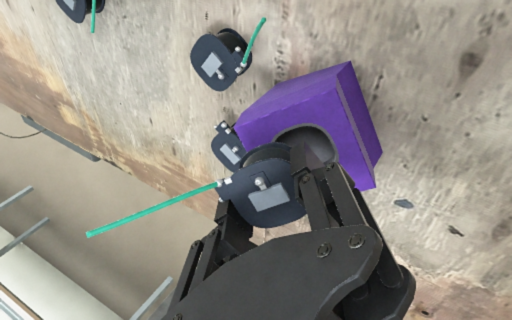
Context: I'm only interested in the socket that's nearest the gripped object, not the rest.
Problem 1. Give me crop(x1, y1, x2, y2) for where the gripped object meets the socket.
crop(160, 40, 390, 270)
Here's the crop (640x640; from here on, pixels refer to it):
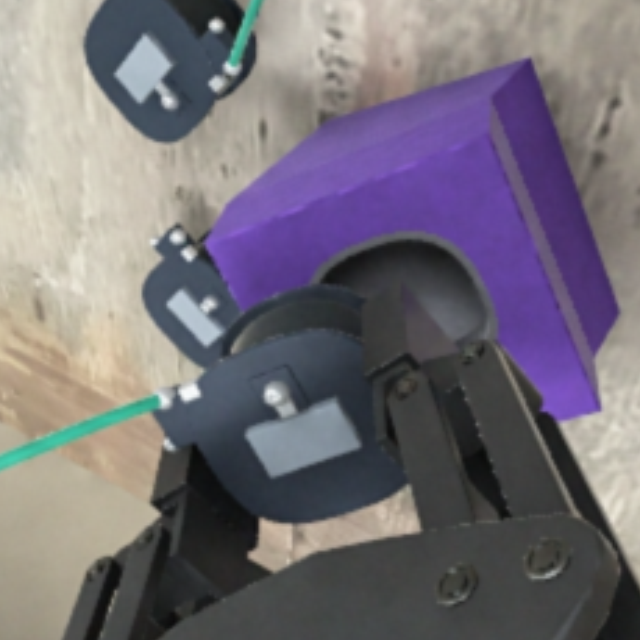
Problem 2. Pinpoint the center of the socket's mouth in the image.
(400, 318)
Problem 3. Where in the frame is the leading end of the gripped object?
(314, 365)
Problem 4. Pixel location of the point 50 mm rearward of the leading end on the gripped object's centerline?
(286, 554)
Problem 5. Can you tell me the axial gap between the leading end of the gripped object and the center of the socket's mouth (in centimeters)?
2.21 cm
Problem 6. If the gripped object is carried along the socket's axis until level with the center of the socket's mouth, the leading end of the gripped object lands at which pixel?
(331, 306)
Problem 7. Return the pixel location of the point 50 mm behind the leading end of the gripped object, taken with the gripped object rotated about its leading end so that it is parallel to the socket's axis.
(257, 556)
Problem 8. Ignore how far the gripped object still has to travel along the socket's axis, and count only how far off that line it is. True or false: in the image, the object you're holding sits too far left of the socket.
True
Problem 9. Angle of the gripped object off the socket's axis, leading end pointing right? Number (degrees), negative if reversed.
-4.3
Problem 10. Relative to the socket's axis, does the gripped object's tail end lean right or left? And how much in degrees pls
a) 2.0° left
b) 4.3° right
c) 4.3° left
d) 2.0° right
b
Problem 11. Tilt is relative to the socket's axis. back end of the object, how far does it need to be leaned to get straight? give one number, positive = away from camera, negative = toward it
+1.6°
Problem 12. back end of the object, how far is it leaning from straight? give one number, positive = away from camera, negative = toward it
-1.6°
